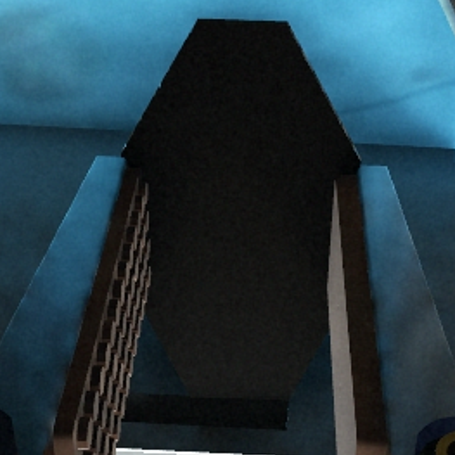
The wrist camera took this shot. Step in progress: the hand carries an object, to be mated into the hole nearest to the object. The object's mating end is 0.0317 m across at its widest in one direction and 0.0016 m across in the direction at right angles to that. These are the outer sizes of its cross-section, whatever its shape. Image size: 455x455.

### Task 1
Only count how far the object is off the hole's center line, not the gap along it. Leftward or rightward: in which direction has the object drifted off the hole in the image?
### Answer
Rightward

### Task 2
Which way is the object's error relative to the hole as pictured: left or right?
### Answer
Right

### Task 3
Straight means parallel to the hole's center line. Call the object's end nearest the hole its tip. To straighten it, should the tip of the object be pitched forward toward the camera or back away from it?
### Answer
The tip should be pitched back away from the camera.

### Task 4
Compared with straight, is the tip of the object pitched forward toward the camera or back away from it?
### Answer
The tip is pitched forward toward the camera.

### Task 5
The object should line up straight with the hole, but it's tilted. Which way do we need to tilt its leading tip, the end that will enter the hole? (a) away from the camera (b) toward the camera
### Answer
a

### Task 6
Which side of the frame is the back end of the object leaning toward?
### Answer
Right
